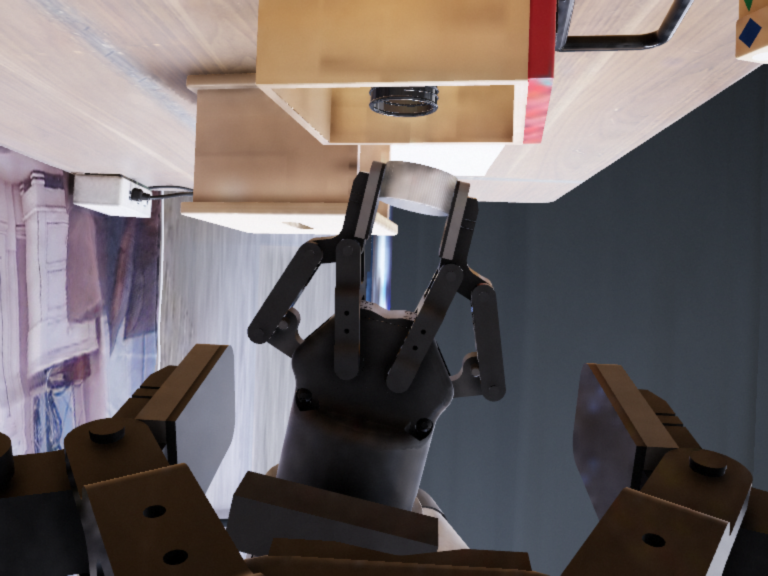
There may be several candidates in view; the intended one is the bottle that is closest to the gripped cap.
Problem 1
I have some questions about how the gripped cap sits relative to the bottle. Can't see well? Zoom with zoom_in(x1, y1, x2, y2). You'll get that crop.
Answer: zoom_in(320, 70, 510, 260)
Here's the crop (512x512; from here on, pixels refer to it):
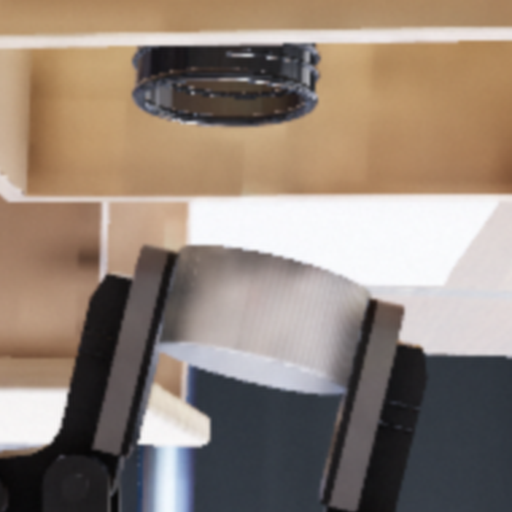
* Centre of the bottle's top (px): [224, 104]
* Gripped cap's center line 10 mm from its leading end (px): [262, 325]
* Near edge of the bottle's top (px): [224, 78]
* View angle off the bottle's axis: 75°
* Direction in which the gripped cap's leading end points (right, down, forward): [0.23, -0.97, 0.01]
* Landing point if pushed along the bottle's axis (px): [279, 136]
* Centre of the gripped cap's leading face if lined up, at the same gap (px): [219, 249]
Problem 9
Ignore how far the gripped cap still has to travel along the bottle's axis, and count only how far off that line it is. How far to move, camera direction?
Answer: 21 mm toward the camera.
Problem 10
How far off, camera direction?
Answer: 21 mm too far from the camera.
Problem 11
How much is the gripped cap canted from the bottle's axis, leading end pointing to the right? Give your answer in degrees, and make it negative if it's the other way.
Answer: 12
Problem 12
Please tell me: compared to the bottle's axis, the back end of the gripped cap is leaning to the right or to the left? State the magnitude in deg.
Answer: 12° left
